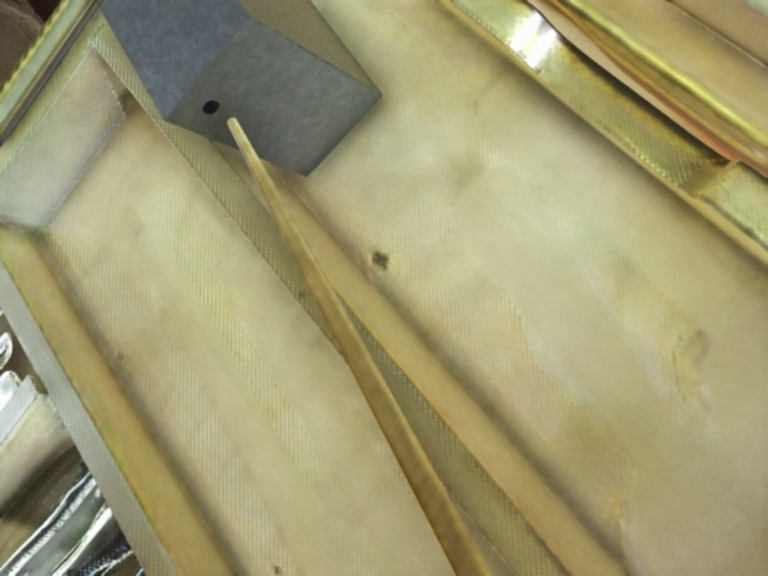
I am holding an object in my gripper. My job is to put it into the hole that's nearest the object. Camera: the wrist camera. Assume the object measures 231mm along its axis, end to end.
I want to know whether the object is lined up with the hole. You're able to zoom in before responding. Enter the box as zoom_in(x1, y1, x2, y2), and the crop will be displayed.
zoom_in(150, 50, 280, 180)
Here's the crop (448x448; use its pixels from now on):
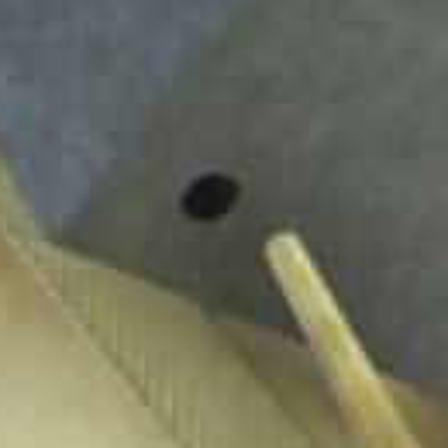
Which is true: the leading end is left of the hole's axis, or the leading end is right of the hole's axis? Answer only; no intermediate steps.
right
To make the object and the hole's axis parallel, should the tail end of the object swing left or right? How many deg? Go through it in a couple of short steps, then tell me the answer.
Leading end at [281, 245]
10 mm back along its center line: [325, 327]
If it were straight, that would be at [330, 323]
The difference has a component of 6.5 px left
At about 11.9 px/mm, that's 6.5 / 11.9 = 0.5 mm
Its tail end leans asin(0.5 / 10) = 3° that way, so its leading end points right
=> right, 3°
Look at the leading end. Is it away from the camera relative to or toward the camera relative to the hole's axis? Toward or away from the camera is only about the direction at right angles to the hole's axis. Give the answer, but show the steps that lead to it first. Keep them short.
Leading end at [281, 245], hole at [209, 197]
Gap along the axis ≈ 10.1 mm
Pushed straight in, it lands at [234, 169]
Its miss has a component of 11.4 px toward the camera
Scale that way ≈ 8.15 px/mm
Offset = 11.4 / 8.15 = 1.4 mm
=> toward
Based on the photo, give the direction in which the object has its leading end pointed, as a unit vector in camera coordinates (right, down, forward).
[-0.45, -0.77, 0.45]
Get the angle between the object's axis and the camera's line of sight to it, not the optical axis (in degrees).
49°
